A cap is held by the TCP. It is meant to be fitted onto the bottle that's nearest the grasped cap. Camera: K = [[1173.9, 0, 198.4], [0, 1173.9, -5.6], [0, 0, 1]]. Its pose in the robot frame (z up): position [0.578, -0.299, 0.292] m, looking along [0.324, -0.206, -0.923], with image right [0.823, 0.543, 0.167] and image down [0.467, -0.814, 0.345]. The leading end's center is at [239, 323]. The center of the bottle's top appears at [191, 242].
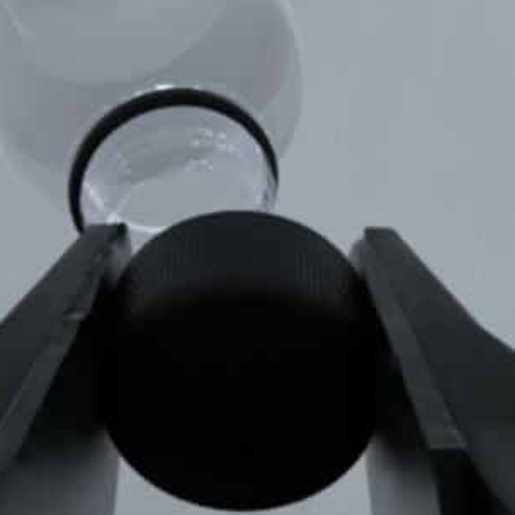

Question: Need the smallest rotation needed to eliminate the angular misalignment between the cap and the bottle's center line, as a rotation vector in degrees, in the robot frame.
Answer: [-6, 10, 0]
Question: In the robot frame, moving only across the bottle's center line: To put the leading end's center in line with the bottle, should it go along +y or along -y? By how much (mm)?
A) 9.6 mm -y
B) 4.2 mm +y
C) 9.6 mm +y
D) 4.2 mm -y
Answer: D
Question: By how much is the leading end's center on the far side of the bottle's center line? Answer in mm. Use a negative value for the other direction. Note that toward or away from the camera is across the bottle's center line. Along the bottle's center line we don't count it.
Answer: -3.2
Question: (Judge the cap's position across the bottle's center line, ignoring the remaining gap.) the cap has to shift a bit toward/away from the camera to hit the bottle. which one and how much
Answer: away, 3.2 mm
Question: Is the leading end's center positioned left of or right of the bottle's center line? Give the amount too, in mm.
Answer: right, 2.7 mm
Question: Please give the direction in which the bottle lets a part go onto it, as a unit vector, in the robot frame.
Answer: [0.00, 0.00, -1.00]
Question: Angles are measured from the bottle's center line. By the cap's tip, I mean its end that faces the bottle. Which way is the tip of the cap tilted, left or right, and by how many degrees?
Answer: Right, 11 degrees
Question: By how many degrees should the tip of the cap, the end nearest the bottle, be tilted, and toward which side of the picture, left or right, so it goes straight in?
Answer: 11° to the left
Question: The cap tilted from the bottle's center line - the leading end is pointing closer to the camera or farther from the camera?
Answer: farther
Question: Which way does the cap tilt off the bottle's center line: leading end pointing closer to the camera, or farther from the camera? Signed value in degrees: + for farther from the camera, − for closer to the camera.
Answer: 3
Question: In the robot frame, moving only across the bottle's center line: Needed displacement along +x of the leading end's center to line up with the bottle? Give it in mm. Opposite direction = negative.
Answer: 0.6
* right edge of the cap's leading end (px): [368, 297]
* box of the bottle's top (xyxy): [99, 160, 280, 320]
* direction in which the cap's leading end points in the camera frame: [0.04, -0.35, 0.94]
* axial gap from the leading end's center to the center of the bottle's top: 23.6 mm
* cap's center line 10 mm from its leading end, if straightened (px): [258, 380]
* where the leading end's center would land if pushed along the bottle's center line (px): [204, 216]
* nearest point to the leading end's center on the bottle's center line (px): [224, 352]
